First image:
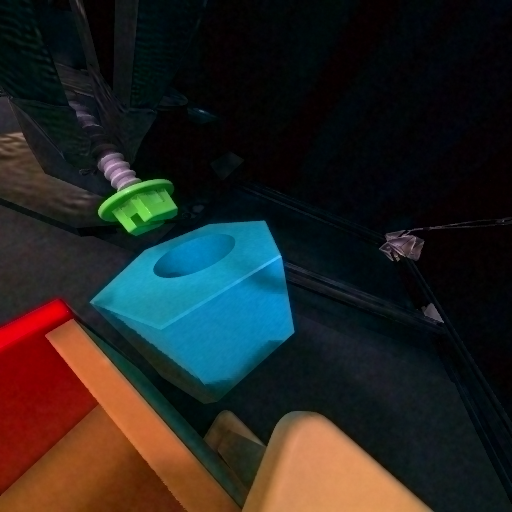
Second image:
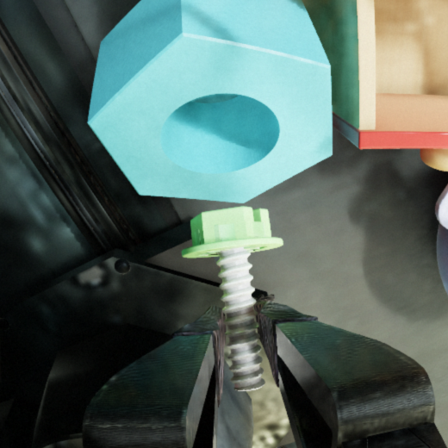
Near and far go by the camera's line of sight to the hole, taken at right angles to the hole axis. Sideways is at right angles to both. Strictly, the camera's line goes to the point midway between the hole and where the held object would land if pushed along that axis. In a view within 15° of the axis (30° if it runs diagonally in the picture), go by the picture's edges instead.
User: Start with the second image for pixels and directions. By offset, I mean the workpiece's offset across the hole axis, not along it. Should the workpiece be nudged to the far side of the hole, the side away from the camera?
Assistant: No
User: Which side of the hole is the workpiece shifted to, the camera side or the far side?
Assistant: The far side, 23.6 mm.
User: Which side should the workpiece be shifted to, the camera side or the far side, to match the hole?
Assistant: The camera side, 23.6 mm.
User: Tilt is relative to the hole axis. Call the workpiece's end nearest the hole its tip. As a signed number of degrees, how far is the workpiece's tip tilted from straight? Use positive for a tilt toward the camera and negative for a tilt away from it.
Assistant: +22°
